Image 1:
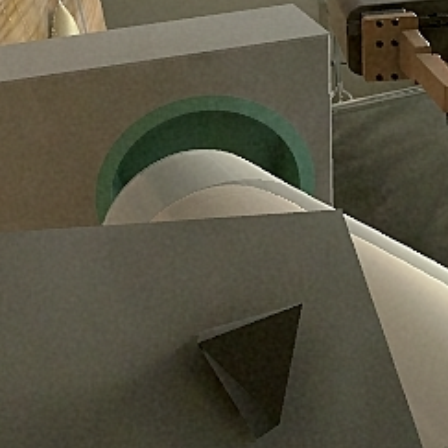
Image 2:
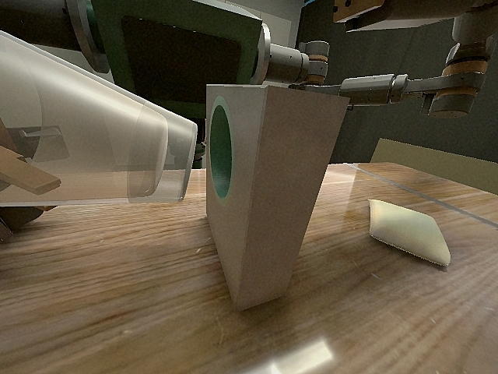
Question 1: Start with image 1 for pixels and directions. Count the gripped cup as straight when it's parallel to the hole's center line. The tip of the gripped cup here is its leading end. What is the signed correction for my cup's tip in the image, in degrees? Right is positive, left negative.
13.2°
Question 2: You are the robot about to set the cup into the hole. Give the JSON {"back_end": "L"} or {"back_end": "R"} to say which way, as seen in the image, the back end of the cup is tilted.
{"back_end": "R"}
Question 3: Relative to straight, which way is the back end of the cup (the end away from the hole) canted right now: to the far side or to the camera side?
Camera side
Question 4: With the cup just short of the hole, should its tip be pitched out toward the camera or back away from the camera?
Out toward the camera
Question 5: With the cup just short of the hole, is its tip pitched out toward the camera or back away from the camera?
Back away from the camera
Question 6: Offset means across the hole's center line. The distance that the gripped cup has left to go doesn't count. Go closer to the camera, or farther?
Farther.
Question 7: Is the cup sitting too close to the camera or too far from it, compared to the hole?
Too close
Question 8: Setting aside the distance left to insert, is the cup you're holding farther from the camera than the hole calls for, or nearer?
Nearer
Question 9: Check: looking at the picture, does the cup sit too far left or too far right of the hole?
Too far left
